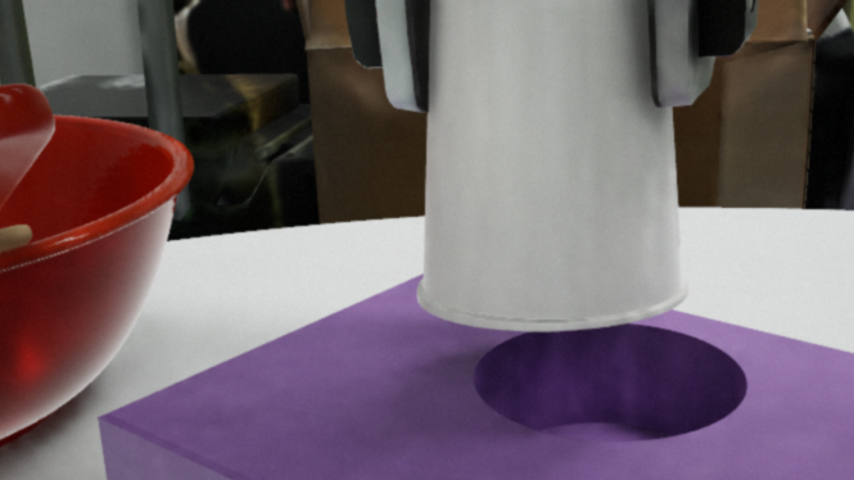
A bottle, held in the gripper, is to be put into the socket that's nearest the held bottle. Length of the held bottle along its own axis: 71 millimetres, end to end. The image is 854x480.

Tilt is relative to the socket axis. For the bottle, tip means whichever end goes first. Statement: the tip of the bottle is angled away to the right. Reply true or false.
true

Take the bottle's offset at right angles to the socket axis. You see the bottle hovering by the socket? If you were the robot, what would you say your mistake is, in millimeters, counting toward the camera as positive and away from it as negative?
+2 mm

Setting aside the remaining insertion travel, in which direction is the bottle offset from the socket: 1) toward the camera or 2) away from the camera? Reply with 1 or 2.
1

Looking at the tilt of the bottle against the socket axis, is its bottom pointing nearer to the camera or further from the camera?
nearer

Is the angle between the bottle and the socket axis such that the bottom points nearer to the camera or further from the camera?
nearer
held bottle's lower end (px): [551, 297]
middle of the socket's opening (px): [608, 375]
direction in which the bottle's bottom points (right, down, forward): [0.05, 0.97, 0.24]
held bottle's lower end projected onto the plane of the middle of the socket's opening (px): [550, 378]
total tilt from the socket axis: 6°
